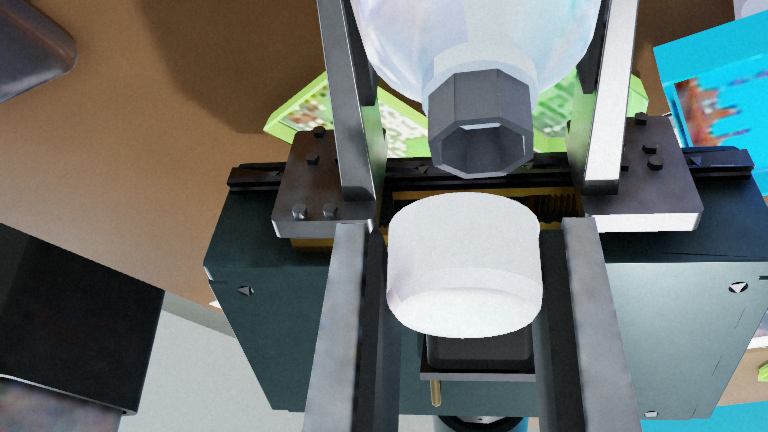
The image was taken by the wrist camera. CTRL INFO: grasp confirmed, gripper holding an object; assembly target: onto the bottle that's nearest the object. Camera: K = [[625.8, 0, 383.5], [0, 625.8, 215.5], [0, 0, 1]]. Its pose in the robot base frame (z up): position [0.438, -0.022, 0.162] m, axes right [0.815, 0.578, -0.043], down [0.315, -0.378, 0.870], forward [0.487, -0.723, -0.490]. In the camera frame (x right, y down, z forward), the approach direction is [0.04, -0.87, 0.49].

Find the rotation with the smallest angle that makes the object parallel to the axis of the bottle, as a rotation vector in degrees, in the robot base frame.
[1, 0, 0]

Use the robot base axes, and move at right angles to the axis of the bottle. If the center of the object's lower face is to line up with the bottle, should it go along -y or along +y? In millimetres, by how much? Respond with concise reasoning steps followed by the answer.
Move right ≈ 3.1 mm, along [0.73, 0.69, 0.00]
Move farther from the camera ≈ -0.4 mm, along [0.69, -0.73, 0.00]
y: 3.1 × 0.69 + -0.4 × -0.73 = 2.4 mm
Final answer: 2.4 mm +y

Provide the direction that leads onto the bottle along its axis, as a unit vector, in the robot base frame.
[0.00, 0.00, -1.00]

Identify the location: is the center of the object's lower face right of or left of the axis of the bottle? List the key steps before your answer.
Leading end at (462, 231), bottle at (481, 149)
Gap along the axis ≈ 14.3 mm
Pushed straight on, it lands at (461, 152)
Its miss has a component of 20.0 px left
Scale that way ≈ 6.4 px/mm
Offset = 20.0 / 6.4 = 3.1 mm
Final answer: Left

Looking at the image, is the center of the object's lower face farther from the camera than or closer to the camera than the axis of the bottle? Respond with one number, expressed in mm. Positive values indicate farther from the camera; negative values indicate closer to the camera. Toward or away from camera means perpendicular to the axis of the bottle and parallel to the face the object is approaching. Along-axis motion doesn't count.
0.4

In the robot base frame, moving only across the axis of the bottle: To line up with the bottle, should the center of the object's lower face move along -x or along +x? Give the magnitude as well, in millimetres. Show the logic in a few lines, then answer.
Move right ≈ 3.1 mm, along [0.73, 0.69, 0.00]
Move farther from the camera ≈ -0.4 mm, along [0.69, -0.73, 0.00]
x: 3.1 × 0.73 + -0.4 × 0.69 = 2.0 mm
Final answer: 2.0 mm +x

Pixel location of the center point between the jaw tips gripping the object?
(464, 264)

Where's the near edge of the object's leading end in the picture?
(460, 192)

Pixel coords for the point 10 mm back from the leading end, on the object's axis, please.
(464, 294)

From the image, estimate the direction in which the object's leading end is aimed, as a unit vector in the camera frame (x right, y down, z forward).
[0.04, -0.87, 0.50]

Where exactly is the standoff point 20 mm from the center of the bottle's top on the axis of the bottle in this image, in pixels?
(485, 265)
